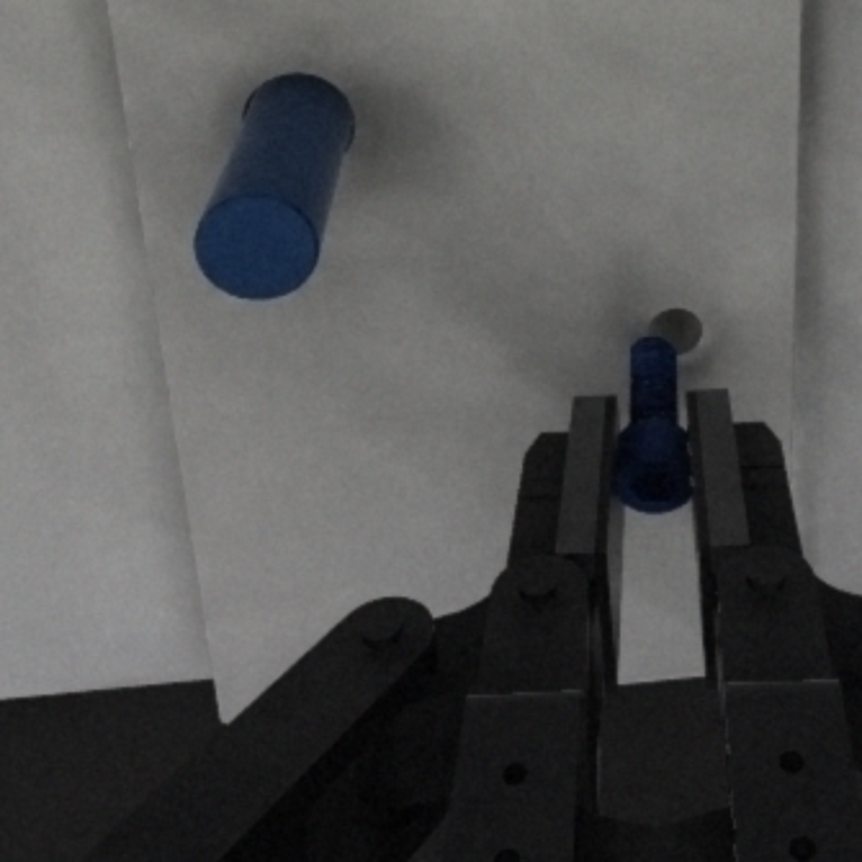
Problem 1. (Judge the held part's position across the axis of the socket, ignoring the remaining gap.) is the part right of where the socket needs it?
no

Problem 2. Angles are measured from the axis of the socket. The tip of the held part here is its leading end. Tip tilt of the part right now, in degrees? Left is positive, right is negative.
-8°

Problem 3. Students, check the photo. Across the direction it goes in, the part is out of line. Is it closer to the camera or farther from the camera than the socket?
Farther

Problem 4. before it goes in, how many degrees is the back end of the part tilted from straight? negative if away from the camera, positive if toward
-9°

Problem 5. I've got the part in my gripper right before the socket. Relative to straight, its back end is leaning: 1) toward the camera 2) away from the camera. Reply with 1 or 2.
2

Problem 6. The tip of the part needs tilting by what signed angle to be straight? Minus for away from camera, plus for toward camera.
-9°
